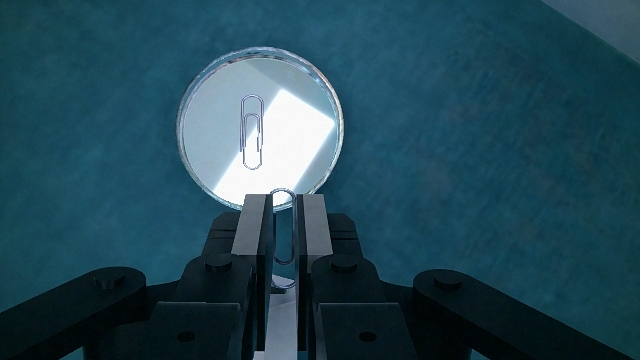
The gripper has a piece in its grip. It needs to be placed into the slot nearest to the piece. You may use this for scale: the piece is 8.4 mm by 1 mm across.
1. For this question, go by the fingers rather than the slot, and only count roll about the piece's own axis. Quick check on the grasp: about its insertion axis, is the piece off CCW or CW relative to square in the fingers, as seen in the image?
CW
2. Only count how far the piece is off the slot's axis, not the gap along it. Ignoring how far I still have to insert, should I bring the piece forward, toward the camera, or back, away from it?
I should bring it back.
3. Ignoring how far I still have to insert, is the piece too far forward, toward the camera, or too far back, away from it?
It's too far forward.
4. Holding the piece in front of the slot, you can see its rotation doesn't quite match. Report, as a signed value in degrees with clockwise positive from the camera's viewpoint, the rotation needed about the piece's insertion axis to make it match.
-7 degrees
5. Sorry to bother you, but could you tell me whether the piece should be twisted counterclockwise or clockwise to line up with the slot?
Counterclockwise
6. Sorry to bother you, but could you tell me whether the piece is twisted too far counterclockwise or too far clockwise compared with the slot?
Clockwise
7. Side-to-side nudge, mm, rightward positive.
-4.9 mm
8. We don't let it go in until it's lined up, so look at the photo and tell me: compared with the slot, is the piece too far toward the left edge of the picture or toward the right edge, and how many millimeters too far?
Toward the right edge, 4.9 mm
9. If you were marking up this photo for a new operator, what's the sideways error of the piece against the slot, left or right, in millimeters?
Right, 4.9 mm
